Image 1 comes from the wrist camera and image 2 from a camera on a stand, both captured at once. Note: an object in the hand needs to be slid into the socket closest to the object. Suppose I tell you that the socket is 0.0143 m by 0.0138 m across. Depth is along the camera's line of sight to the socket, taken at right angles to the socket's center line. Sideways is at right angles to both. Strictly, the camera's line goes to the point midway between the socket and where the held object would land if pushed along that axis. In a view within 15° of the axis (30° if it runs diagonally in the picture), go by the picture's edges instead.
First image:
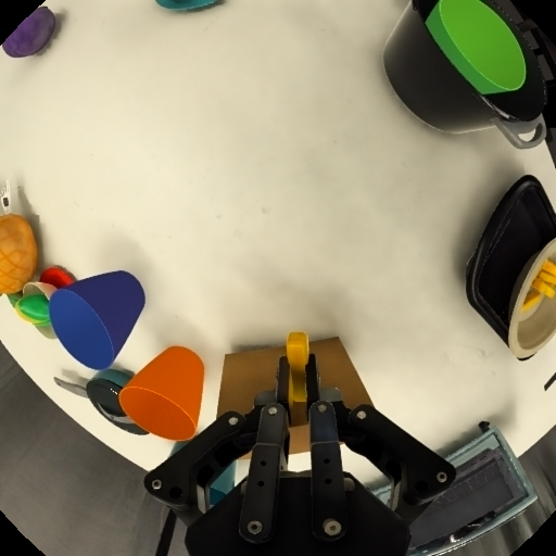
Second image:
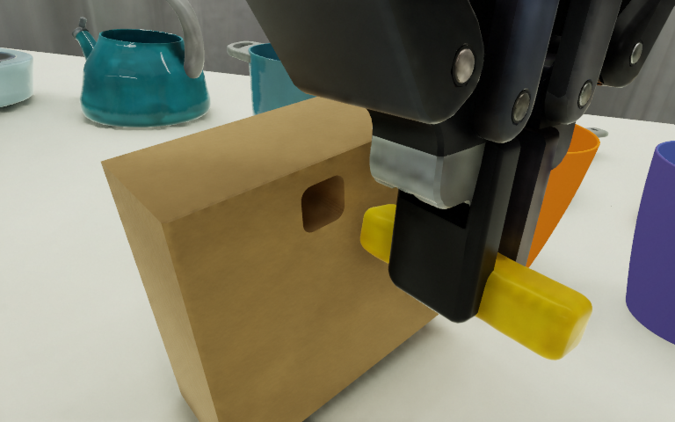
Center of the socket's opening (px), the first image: (315, 408)
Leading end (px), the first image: (301, 396)
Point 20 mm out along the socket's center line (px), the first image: (313, 390)
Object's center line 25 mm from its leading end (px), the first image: (299, 372)
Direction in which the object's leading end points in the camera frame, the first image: [0.11, 0.91, 0.40]
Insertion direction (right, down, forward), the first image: [0.13, 0.93, 0.35]
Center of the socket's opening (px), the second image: (323, 204)
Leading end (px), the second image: (373, 223)
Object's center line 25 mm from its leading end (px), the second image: (451, 264)
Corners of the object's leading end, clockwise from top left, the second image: (361, 206), (391, 201), (384, 238), (355, 245)
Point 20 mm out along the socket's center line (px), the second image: (378, 236)
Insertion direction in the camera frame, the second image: [-0.66, -0.39, 0.65]
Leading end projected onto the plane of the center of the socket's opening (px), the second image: (346, 207)
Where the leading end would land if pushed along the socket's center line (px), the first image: (302, 406)

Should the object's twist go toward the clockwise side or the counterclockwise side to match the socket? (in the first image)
counterclockwise

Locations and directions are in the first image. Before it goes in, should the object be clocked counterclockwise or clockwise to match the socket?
counterclockwise

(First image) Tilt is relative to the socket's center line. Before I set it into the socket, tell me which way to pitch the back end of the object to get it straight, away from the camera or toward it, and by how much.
Away from the camera by 3°

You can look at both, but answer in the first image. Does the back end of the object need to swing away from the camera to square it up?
Yes

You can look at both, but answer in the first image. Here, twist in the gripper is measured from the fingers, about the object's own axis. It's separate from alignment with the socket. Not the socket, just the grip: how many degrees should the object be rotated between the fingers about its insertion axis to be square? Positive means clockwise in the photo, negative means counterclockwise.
-5°

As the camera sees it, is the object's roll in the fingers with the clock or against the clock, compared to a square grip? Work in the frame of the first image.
with the clock

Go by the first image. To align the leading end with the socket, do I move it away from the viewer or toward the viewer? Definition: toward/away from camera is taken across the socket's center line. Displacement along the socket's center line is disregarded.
Toward

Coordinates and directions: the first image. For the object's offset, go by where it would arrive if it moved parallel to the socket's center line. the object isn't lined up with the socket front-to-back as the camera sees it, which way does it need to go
forward, toward the camera

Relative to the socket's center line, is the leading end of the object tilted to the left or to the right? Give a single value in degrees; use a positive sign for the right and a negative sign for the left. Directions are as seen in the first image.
-1

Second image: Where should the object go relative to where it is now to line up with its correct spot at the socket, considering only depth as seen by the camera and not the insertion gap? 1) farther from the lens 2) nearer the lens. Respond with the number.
2
